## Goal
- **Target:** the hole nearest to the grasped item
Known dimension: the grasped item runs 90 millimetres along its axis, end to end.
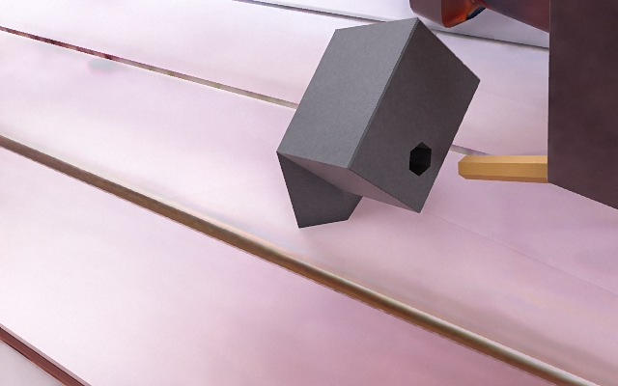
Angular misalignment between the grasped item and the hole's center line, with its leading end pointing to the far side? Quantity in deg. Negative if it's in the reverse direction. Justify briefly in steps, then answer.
Leading end at [465, 167]
20 mm back along its center line: [528, 169]
If it were straight, that would be at [532, 179]
The difference has a component of 4.7 px to the near side
At about 2.43 px/mm, that's 4.7 / 2.43 = 1.9 mm
Its back end leans asin(1.9 / 20) = 5° that way, so its leading end points to the far side
So: 5
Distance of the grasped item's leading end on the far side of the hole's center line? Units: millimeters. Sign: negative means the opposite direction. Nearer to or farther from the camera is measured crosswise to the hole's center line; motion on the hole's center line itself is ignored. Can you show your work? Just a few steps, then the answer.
Leading end at [465, 167], hole at [420, 159]
Gap along the axis ≈ 11.4 mm
Pushed straight in, it lands at [434, 161]
Its miss has a component of 14.2 px to the far side
Scale that way ≈ 2.42 px/mm
Offset = 14.2 / 2.42 = 5.9 mm
So: 5.9
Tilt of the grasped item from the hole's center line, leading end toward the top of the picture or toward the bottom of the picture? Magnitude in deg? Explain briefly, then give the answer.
Leading end at [465, 167]
20 mm back along its center line: [528, 169]
If it were straight, that would be at [532, 179]
The difference has a component of 9.5 px toward the top of the picture
At about 4.2 px/mm, that's 9.5 / 4.2 = 2.3 mm
Its back end leans asin(2.3 / 20) = 7° that way, so its leading end points toward the bottom of the picture
So: Down, 7°
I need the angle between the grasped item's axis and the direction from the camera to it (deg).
46°
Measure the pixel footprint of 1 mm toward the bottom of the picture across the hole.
3.5
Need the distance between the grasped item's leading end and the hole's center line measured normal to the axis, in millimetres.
5.9 mm
